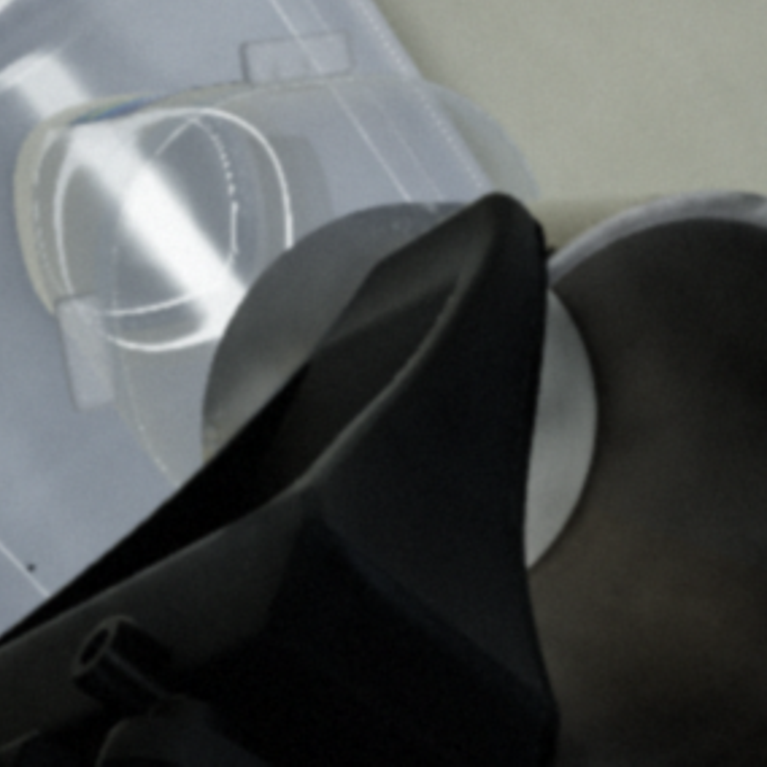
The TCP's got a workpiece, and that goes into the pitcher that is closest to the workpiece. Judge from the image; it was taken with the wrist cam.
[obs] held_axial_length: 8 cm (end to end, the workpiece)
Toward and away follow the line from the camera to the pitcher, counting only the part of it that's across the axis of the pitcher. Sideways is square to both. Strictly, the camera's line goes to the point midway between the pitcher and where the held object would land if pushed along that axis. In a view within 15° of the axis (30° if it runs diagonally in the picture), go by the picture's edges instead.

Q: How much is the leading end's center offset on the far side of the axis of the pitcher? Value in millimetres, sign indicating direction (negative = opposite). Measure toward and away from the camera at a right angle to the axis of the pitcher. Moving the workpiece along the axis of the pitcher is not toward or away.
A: 13.7
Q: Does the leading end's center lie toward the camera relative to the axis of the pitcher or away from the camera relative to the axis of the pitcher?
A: away
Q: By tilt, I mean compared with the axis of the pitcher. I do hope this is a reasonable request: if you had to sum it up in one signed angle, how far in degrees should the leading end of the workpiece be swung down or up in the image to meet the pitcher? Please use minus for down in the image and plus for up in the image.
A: +5.7°
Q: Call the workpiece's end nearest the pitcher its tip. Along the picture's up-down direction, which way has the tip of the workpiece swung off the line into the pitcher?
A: Downward
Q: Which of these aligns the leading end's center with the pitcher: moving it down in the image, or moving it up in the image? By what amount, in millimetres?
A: up, 11.8 mm
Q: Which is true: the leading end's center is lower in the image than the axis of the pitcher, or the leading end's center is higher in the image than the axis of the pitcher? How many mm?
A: lower, 11.8 mm
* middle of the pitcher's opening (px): (354, 307)
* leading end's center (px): (412, 418)
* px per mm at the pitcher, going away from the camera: 5.6
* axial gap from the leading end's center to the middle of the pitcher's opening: 10.5 mm
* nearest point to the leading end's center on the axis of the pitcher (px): (377, 317)
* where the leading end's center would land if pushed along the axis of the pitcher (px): (387, 404)
